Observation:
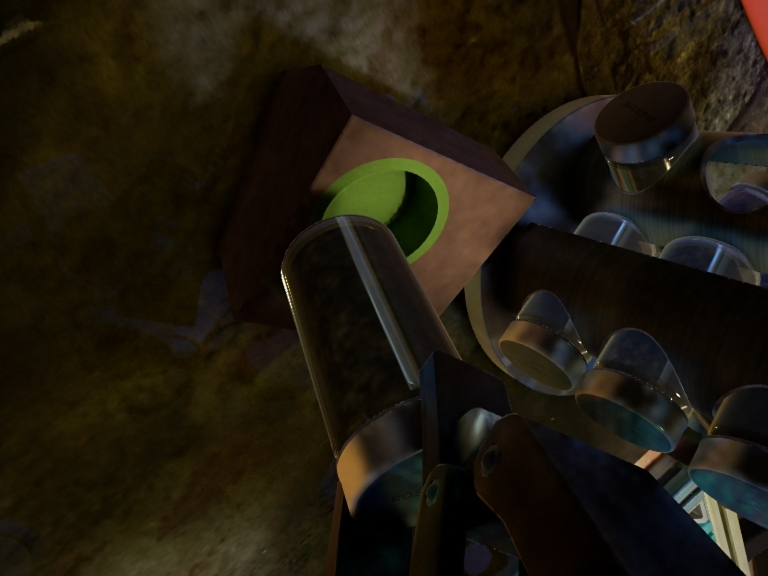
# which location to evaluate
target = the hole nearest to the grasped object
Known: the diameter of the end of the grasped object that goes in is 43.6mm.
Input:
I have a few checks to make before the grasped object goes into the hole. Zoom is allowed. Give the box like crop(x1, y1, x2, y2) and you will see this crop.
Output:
crop(50, 116, 510, 576)
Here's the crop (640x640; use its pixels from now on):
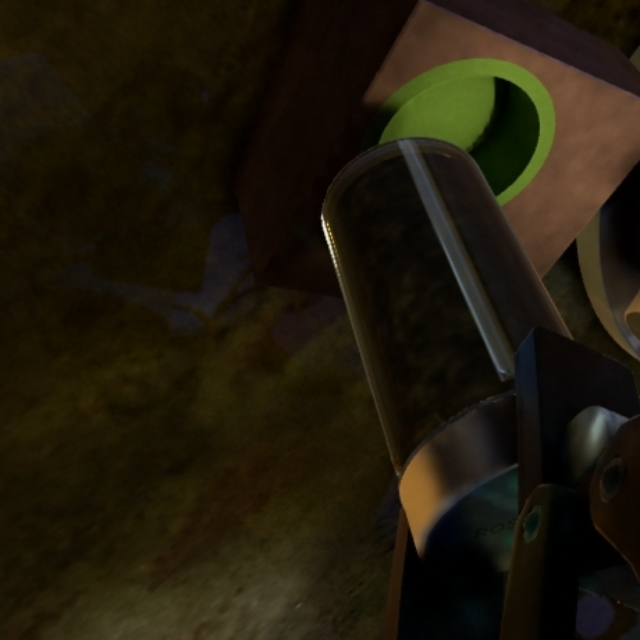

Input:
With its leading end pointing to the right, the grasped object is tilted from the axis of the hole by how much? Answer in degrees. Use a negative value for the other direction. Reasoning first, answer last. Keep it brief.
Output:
Leading end at (402, 199)
50 mm back along its center line: (462, 344)
If it were straight, that would be at (464, 345)
The difference has a component of 0.8 px to the left
At about 4.55 px/mm, that's 0.8 / 4.55 = 0.2 mm
Its back end leans asin(0.2 / 50) = 0° that way
Final answer: 0

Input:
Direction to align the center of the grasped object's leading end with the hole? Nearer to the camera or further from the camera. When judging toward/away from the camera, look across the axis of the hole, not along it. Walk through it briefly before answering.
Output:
Leading end at (402, 199), hole at (459, 149)
Gap along the axis ≈ 17.7 mm
Pushed straight in, it lands at (384, 158)
Its miss has a component of 24.9 px nearer to the camera
Scale that way ≈ 2.66 px/mm
Offset = 24.9 / 2.66 = 9.4 mm
Final answer: further

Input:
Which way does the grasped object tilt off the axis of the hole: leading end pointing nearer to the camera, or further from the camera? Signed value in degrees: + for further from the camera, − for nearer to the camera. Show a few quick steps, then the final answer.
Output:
Leading end at (402, 199)
50 mm back along its center line: (462, 344)
If it were straight, that would be at (464, 345)
The difference has a component of 2.1 px nearer to the camera
At about 2.6 px/mm, that's 2.1 / 2.6 = 0.8 mm
Its back end leans asin(0.8 / 50) = 1° that way, so its leading end points further from the camera
Final answer: +1

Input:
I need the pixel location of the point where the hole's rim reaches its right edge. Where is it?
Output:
(537, 112)
